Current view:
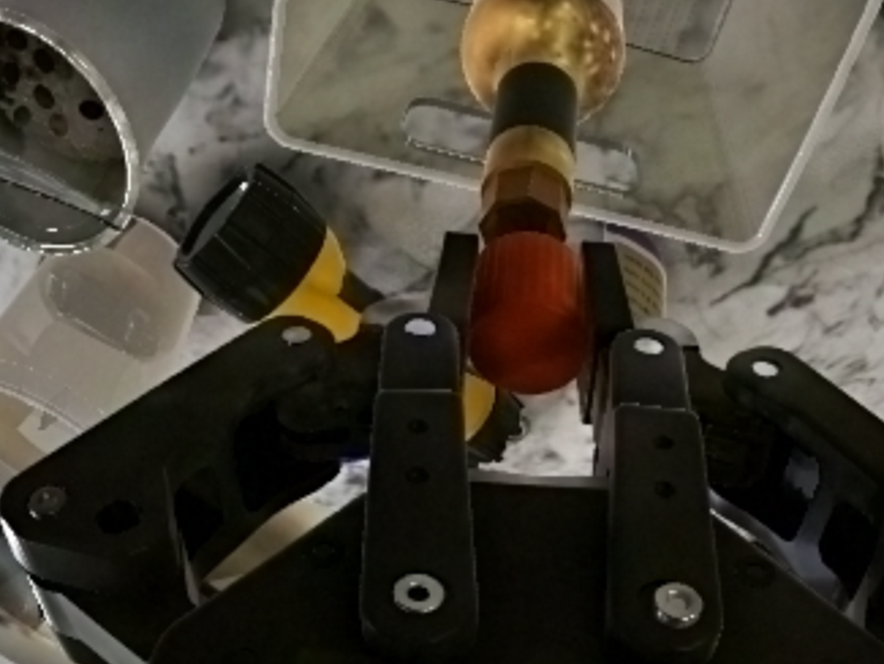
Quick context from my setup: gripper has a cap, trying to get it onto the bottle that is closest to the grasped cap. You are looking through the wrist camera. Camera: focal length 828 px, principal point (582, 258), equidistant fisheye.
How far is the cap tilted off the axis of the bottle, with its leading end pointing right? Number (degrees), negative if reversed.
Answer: -1

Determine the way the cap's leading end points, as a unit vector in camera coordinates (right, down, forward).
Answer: [-0.03, -0.52, 0.85]

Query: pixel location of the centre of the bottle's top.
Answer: (522, 232)

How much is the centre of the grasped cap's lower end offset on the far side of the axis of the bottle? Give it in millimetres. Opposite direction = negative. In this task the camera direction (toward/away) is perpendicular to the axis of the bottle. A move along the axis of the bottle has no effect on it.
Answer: 3

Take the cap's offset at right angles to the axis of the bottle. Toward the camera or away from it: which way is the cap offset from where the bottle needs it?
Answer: Away

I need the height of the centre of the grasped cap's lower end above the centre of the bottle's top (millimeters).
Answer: 12 mm

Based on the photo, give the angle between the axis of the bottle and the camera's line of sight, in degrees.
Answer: 38°

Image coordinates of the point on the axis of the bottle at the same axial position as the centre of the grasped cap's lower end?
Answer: (518, 268)

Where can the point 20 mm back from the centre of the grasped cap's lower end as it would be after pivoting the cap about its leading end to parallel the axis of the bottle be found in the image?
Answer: (523, 351)

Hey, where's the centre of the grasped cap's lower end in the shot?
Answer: (529, 280)

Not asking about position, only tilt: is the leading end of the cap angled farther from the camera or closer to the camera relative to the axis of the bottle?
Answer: Farther

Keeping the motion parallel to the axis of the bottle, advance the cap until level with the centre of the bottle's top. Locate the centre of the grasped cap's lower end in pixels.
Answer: (532, 243)

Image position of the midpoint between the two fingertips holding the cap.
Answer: (526, 280)
